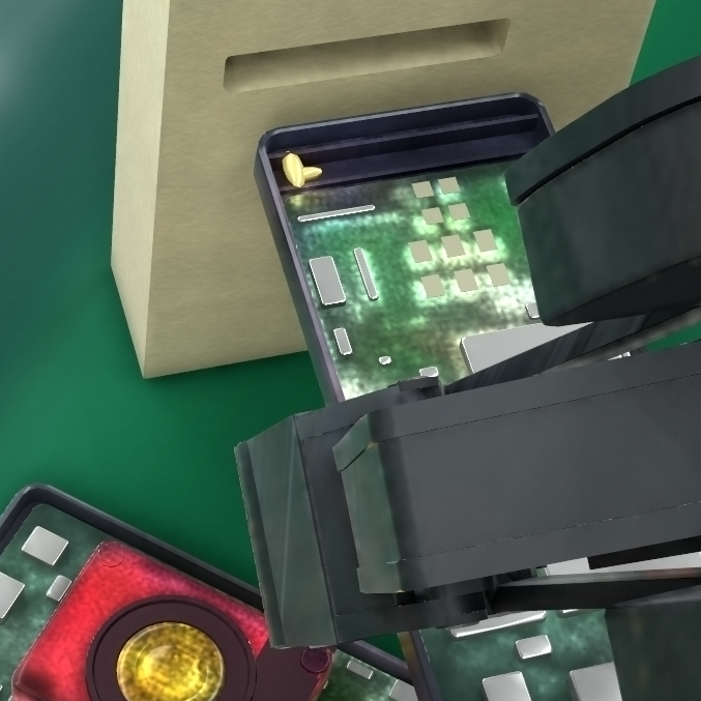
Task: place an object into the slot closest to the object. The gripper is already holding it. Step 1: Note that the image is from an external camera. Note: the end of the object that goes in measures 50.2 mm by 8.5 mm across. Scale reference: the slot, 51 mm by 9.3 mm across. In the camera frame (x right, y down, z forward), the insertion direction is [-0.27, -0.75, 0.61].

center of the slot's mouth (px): (367, 55)
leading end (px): (393, 123)
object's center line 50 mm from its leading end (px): (487, 375)
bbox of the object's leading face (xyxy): [256, 88, 526, 157]
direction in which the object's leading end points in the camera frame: [-0.26, -0.79, 0.55]

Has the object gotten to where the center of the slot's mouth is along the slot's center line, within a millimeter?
no
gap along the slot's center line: 15 mm
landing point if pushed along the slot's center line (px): (366, 58)
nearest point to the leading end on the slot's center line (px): (394, 120)
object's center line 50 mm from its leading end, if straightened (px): (492, 362)

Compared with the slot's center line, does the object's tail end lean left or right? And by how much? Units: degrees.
left, 2°

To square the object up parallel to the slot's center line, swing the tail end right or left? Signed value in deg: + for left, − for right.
-2

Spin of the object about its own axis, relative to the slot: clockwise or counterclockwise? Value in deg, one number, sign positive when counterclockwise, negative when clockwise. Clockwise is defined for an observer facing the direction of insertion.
1

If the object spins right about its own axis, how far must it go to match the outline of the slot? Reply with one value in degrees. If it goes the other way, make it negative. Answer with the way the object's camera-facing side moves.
1

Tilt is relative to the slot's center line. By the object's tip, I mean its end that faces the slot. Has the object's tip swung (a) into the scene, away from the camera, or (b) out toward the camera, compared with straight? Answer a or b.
b

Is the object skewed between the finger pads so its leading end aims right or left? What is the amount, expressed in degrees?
left, 1°

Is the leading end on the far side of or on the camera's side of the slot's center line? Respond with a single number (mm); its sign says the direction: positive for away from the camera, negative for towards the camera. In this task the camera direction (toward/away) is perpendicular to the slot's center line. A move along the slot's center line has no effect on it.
0
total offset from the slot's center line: 1 mm
